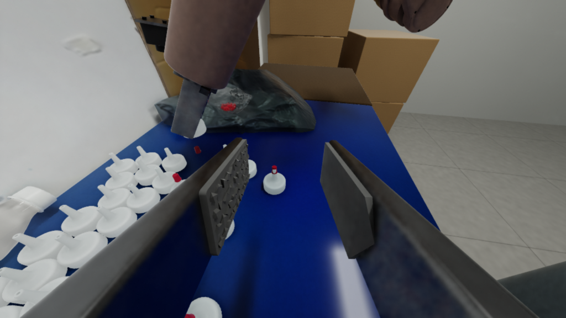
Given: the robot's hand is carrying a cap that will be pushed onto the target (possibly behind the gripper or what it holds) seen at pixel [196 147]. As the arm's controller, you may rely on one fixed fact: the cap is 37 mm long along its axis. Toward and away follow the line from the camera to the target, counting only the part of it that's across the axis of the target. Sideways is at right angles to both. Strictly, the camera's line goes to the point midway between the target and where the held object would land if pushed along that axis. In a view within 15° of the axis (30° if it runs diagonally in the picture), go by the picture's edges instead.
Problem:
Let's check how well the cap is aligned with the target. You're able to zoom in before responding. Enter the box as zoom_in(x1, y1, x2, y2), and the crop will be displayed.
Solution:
zoom_in(140, 90, 240, 190)
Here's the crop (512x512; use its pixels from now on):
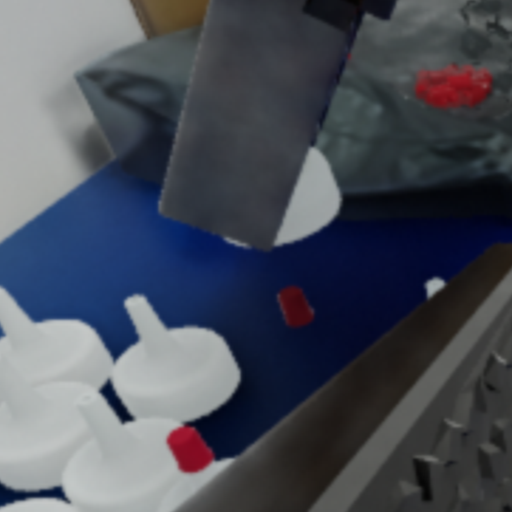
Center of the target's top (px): [289, 292]
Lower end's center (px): [280, 211]
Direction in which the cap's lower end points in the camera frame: [0.00, 0.71, 0.70]
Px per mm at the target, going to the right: 3.7
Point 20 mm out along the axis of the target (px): [266, 237]
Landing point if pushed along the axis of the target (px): [309, 285]
